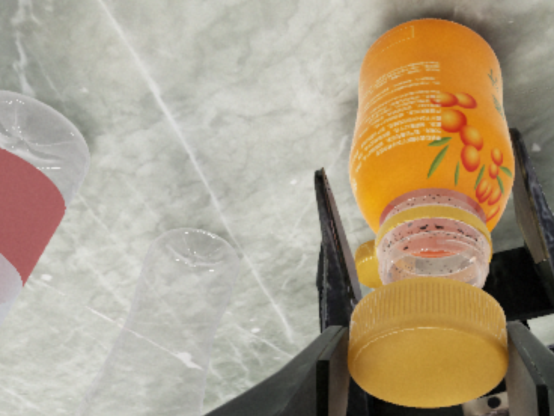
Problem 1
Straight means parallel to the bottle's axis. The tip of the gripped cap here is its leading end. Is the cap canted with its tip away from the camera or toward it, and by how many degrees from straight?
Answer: Tip away from the camera, 5.0°

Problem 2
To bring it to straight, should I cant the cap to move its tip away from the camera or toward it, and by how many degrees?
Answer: Tip toward the camera, 5.0°

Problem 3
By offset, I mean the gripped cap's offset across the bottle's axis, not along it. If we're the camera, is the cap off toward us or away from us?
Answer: toward us

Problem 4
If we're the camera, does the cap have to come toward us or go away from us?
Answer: away from us

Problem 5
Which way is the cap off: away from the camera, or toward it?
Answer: toward

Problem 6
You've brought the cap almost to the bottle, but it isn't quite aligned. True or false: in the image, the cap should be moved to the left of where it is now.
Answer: False

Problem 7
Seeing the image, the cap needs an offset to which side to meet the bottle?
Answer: The right

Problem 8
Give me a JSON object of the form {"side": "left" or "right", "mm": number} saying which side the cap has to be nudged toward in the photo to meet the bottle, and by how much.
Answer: {"side": "right", "mm": 1.9}
